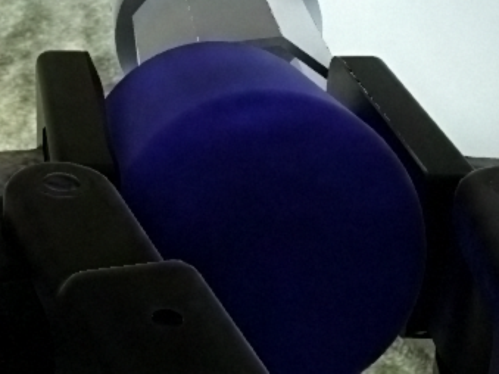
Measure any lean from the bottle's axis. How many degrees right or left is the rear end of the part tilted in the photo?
6.9° right.
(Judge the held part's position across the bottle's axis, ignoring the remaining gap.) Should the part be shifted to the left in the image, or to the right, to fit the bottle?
It should be shifted to the right.
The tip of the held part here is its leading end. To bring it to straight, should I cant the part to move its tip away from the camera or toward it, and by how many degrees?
Tip toward the camera, 12.9°
